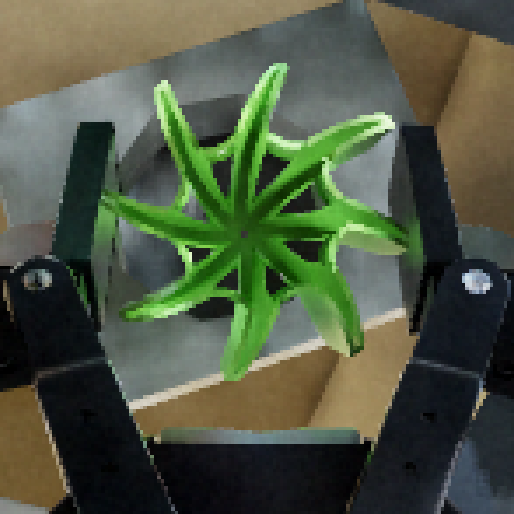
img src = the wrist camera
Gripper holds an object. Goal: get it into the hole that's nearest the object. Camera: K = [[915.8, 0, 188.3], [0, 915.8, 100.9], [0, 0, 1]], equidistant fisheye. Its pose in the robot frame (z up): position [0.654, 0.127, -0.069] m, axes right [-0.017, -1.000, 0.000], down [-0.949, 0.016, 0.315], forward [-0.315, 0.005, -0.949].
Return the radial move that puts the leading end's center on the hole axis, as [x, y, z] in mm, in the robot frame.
[8.8, 4.6, -7.2]

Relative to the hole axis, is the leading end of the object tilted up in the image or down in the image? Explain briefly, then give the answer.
Leading end at (244, 234)
50 mm back along its center line: (260, 218)
If it were straight, that would be at (255, 176)
The difference has a component of 41.8 px down in the image
At about 5.4 px/mm, that's 41.8 / 5.4 = 7.7 mm
Its back end leans asin(7.7 / 50) = 9° that way, so its leading end points up in the image
Final answer: up

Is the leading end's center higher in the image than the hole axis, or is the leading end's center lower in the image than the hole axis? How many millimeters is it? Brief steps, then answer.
Leading end at (244, 234), hole at (222, 203)
Gap along the axis ≈ 15.6 mm
Pushed straight in, it lands at (242, 247)
Its miss has a component of 44.0 px down in the image
Scale that way ≈ 3.89 px/mm
Offset = 44.0 / 3.89 = 11.3 mm
Final answer: lower, 11.3 mm

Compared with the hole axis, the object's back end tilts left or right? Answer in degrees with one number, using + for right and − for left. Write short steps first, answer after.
Leading end at (244, 234)
50 mm back along its center line: (260, 218)
If it were straight, that would be at (255, 176)
The difference has a component of 3.9 px right
At about 5.58 px/mm, that's 3.9 / 5.58 = 0.7 mm
Its back end leans asin(0.7 / 50) = 1° that way, so its leading end points left
Final answer: 1

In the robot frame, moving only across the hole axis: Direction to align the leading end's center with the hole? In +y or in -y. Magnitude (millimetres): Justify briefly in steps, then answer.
Move right ≈ -4.8 mm, along [0.00, -1.00, 0.02]
Move down in the image ≈ -11.3 mm, along [-0.78, 0.01, 0.63]
y: -4.8 × -1.0 + -11.3 × 0.01 = 4.7 mm
Final answer: +y, 4.7 mm

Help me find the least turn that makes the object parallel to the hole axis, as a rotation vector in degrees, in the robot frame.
[-1, 9, 0]

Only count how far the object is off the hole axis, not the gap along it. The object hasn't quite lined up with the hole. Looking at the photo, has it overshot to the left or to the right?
It has overshot to the right.

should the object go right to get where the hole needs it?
no

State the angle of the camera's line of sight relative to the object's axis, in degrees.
4 deg

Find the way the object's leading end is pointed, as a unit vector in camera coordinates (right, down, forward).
[0.01, 0.20, 0.98]

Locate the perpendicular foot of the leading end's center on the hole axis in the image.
(223, 187)

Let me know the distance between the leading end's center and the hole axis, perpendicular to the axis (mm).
12.3 mm
